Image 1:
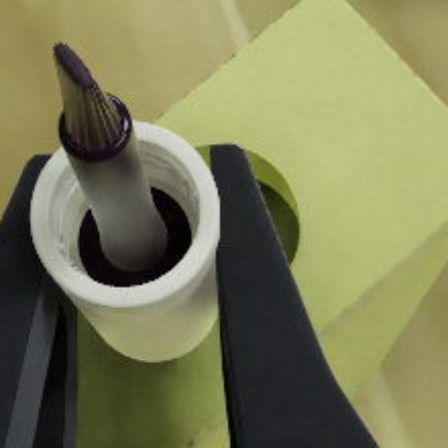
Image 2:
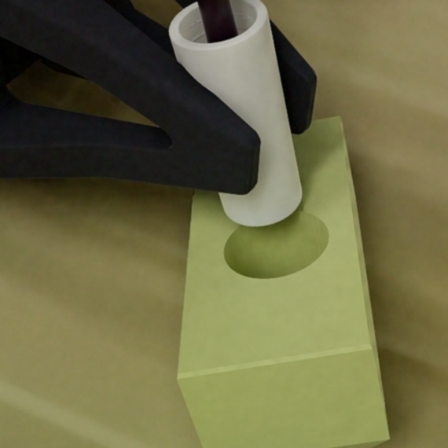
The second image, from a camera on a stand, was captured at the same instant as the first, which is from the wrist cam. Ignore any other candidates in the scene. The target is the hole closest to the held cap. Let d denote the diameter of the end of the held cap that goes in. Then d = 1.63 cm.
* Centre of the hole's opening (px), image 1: (216, 225)
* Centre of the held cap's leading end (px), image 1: (154, 294)
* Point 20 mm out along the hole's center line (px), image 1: (200, 197)
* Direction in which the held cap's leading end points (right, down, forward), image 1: [0.07, 0.39, 0.92]
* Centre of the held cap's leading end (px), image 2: (262, 199)
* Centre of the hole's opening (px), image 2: (276, 243)
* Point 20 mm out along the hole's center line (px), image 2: (253, 155)
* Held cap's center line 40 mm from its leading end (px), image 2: (218, 23)
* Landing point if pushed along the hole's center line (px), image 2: (265, 210)
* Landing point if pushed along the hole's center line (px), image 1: (157, 296)
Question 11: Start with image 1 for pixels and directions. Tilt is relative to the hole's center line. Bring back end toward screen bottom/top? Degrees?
Toward screen bottom, 4°
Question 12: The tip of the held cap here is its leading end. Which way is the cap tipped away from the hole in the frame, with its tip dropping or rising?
dropping
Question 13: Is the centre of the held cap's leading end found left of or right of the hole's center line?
Left
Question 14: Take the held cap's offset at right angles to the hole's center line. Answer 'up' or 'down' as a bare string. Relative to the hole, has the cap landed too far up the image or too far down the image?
down
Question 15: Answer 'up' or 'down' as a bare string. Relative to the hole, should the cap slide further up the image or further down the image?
up
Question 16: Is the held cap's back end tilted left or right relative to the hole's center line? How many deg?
Right, 4°
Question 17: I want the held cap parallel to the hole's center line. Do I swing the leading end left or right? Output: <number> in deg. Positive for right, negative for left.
+4
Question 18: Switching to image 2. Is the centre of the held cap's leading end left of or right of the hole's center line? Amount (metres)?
0.000 m
